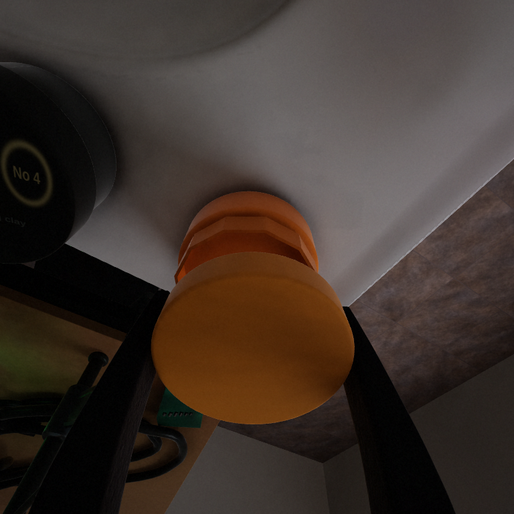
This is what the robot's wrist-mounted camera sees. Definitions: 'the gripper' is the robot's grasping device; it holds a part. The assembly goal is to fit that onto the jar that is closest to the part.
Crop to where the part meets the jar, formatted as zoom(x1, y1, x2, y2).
zoom(130, 180, 380, 430)
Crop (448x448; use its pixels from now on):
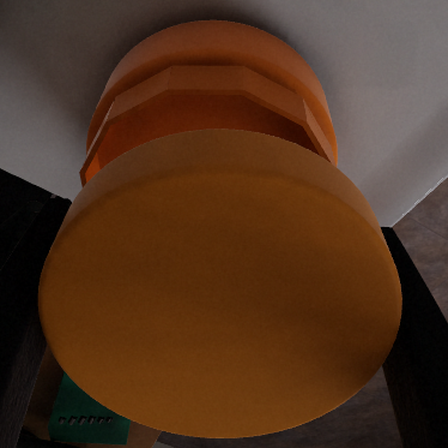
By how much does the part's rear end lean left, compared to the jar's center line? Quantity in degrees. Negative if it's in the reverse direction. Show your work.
Leading end at (221, 271)
10 mm back along its center line: (220, 303)
If it were straight, that would be at (219, 306)
The difference has a component of 0.7 px right
At about 4.68 px/mm, that's 0.7 / 4.68 = 0.1 mm
Its rear end leans asin(0.1 / 10) = 1° that way, so its leading end points left
So: -1
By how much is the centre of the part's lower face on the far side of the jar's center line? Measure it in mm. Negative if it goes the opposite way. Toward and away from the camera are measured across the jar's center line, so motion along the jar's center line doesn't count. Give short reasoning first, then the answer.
Leading end at (221, 271), jar at (208, 200)
Gap along the axis ≈ 21.4 mm
Pushed straight on, it lands at (224, 209)
Its miss has a component of 7.7 px to the far side
Scale that way ≈ 2.94 px/mm
Offset = 7.7 / 2.94 = 2.6 mm
So: +2.6
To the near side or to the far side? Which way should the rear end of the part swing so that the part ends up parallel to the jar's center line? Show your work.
If it were straight, the part would be seen about 47° from end-on
It's seen about 41° from end-on
Its rear end leans 47 - 41 = 6° to the near side, so its leading end points to the far side
So: far side
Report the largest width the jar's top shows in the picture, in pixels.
258 px
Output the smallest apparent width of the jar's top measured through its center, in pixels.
198 px
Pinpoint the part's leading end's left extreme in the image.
(59, 262)
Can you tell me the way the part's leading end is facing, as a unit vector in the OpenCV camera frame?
[0.01, -0.46, 0.89]
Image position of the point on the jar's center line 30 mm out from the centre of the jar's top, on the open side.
(200, 291)
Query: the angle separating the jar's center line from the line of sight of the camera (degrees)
40°
